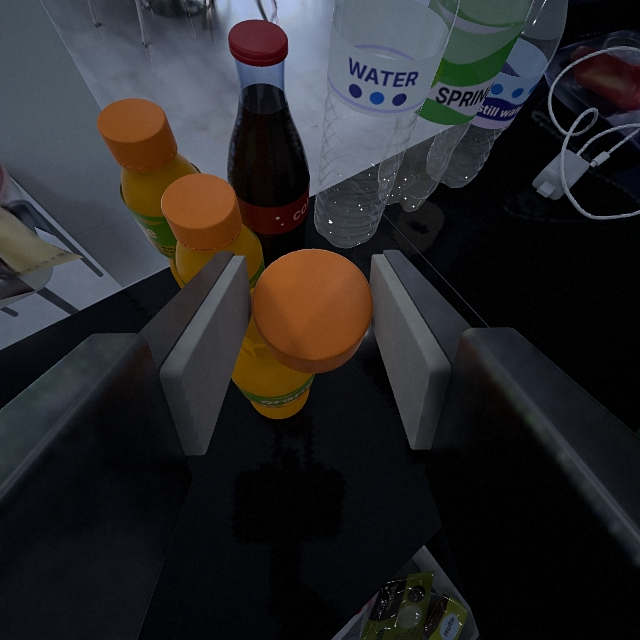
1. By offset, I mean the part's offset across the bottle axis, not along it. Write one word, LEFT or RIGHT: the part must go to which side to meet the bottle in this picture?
LEFT
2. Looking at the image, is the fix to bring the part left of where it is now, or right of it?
The fix is to bring it left.
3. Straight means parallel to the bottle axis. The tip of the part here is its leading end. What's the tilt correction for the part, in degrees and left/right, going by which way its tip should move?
4° left
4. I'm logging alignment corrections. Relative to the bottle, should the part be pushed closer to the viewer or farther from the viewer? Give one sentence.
It should be pushed farther from the viewer.
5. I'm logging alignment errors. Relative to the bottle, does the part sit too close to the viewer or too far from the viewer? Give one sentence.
It sits too close to the viewer.
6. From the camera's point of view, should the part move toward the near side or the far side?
Toward the far side.
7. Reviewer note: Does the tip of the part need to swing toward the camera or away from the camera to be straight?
The tip needs to swing 4° toward the camera.
